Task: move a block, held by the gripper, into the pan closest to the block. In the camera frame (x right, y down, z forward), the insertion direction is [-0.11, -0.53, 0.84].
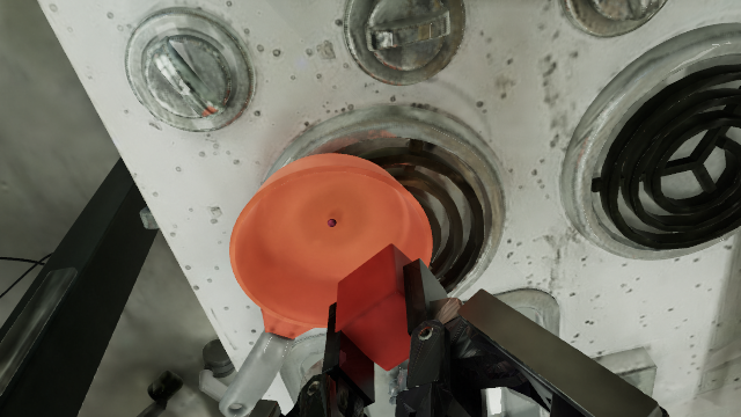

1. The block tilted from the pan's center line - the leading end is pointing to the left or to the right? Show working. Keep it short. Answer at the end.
Leading end at (387, 282)
20 mm back along its center line: (390, 317)
If it were straight, that would be at (394, 317)
The difference has a component of 4.5 px to the left
At about 2.64 px/mm, that's 4.5 / 2.64 = 1.7 mm
Its rear end leans asin(1.7 / 20) = 5° that way, so its leading end points to the right
So: Right

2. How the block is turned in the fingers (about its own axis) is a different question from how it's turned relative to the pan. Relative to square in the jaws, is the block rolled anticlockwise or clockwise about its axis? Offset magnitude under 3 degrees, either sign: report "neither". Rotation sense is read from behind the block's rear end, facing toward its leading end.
Anticlockwise
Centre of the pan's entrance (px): (332, 255)
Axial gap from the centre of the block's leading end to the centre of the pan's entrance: 22.6 mm
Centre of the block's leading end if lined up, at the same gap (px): (335, 289)
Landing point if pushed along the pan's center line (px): (380, 249)
